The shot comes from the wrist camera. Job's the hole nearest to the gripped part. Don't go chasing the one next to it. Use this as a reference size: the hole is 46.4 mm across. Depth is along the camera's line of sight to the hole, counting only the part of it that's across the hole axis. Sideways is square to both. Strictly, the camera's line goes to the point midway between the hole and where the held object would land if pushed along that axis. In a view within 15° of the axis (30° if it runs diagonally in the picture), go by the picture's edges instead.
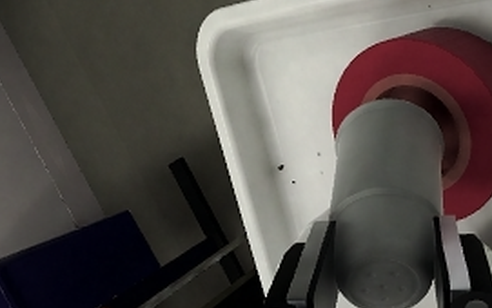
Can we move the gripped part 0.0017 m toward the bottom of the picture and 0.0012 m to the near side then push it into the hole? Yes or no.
No. Swing the gripped part's rear end 25 deg toward the top of the picture and 16 deg to the far side, pivoting on its leading end. Then make that move, and slide it straight in.
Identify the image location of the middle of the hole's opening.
(410, 135)
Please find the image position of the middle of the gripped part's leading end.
(389, 145)
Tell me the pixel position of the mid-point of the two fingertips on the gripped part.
(385, 238)
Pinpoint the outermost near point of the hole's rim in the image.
(448, 109)
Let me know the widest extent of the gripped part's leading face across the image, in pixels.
108 px
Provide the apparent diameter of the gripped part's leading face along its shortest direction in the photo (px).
91 px
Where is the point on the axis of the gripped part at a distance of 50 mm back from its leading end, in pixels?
(386, 229)
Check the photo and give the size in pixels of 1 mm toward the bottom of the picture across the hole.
2.2
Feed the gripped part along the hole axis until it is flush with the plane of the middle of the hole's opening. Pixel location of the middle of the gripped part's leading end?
(406, 133)
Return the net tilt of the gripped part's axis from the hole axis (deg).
30 deg
